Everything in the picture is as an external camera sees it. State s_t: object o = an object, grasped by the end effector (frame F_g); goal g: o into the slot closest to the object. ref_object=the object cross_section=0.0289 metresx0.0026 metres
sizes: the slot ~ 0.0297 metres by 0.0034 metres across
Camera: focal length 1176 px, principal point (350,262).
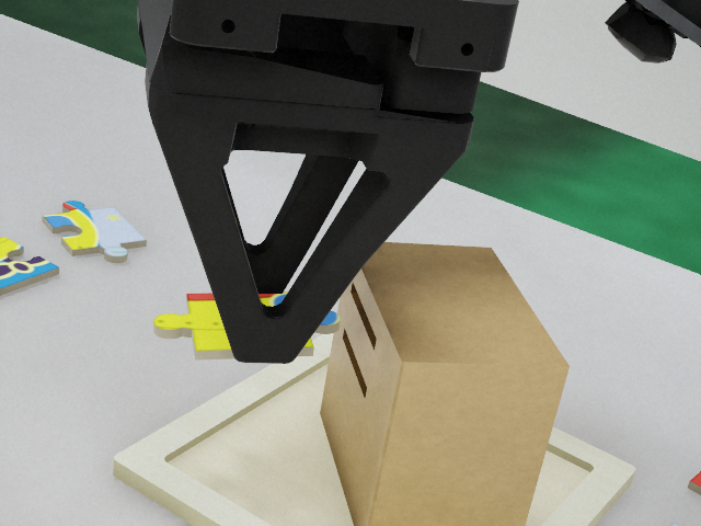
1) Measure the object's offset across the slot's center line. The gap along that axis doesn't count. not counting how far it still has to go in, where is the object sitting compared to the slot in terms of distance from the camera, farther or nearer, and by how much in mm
farther, 1.9 mm

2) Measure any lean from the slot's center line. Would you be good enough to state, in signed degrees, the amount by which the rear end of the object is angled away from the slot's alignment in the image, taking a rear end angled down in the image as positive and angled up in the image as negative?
+4°

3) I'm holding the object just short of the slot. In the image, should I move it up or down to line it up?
up

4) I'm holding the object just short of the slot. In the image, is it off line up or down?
down

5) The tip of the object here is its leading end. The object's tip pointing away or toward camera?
toward

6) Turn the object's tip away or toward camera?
away

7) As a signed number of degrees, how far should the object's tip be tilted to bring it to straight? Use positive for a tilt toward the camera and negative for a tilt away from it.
-2°
